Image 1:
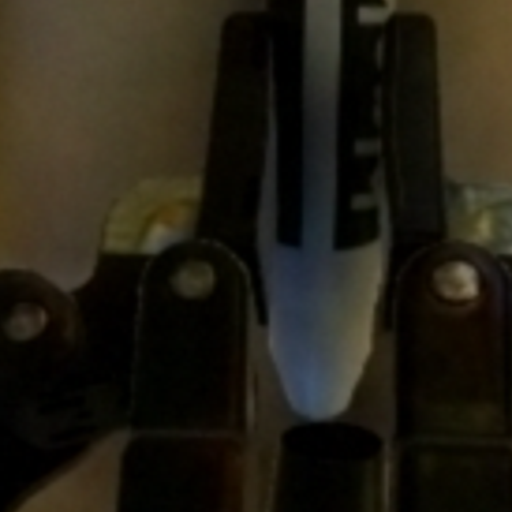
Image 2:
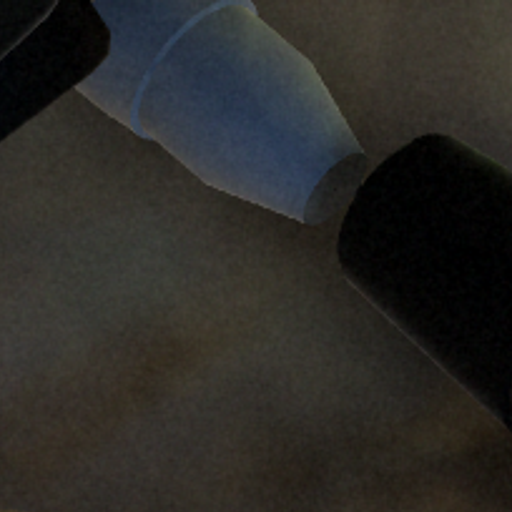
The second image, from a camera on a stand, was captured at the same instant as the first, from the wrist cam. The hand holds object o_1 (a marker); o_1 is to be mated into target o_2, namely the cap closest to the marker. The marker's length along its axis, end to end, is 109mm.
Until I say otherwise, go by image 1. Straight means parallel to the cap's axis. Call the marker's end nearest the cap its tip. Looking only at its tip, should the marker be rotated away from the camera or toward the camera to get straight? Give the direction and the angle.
Toward the camera, 9°

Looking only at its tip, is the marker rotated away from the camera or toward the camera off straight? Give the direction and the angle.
Away from the camera, 9°

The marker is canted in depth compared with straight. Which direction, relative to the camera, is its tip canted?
Away from the camera

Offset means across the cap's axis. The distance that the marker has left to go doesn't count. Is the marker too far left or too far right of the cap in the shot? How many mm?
Left, 2 mm
